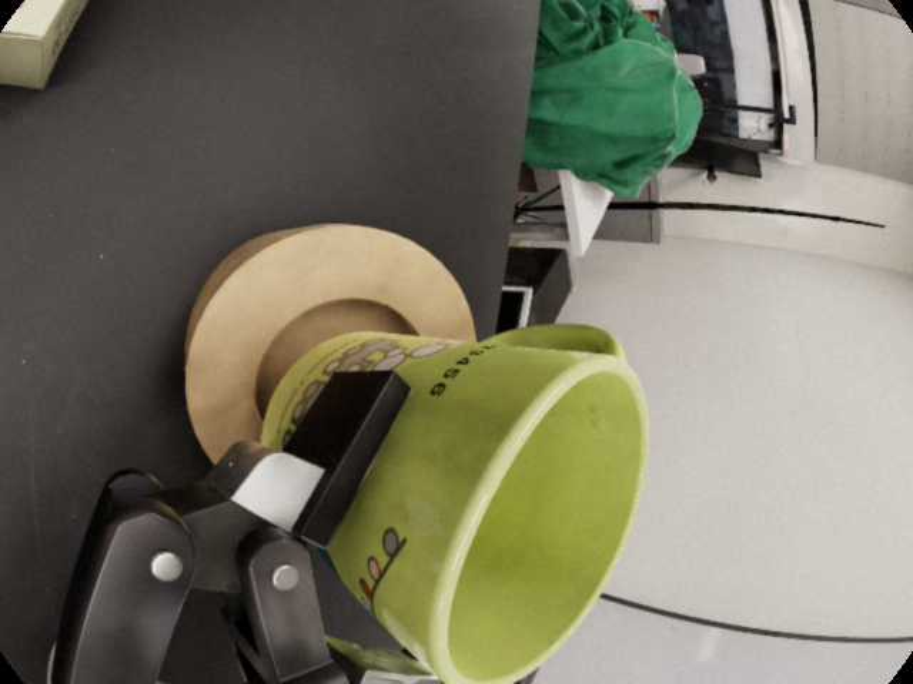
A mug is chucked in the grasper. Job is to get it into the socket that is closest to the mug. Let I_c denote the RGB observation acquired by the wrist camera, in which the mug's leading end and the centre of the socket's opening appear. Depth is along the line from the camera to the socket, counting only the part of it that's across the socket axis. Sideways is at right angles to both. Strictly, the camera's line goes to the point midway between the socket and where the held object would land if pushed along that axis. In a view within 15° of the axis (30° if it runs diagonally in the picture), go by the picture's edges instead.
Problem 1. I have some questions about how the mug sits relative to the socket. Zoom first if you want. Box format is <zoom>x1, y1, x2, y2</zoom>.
<zoom>110, 114, 680, 684</zoom>
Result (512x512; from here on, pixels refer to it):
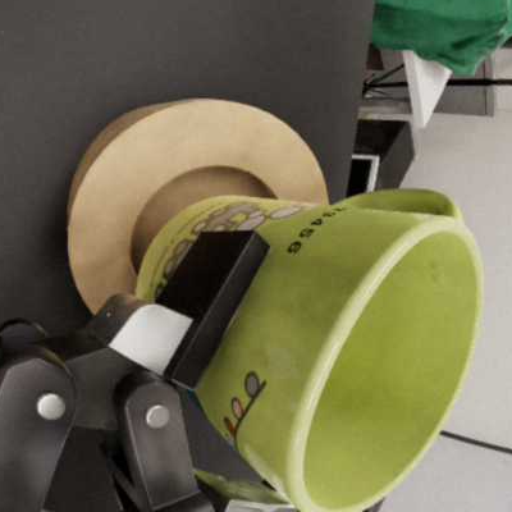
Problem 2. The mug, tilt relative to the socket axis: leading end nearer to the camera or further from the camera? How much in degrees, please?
7° further
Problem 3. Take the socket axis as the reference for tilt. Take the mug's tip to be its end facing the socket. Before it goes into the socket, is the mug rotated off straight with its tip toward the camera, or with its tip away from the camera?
It's rotated with its tip away from the camera.
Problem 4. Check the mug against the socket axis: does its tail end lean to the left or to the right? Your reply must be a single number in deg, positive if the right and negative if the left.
15
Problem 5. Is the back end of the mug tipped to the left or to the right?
right
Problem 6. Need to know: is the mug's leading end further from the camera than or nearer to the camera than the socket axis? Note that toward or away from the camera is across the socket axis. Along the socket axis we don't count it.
further
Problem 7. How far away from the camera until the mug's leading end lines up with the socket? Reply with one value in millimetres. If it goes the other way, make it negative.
-2.6
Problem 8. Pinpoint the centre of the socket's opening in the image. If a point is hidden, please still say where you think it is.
(212, 247)
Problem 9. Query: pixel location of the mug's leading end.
(227, 290)
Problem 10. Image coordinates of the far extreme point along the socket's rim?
(248, 298)
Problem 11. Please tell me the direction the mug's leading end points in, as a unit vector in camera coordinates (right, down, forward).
[-0.68, -0.08, 0.73]
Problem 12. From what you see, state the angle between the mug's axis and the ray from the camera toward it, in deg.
34
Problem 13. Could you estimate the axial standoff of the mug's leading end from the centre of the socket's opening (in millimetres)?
31.8
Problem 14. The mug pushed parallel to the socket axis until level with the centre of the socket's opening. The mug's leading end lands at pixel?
(205, 258)
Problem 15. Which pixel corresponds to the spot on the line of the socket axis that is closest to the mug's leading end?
(235, 278)
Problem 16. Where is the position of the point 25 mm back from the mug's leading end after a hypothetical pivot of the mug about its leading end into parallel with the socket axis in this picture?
(250, 323)
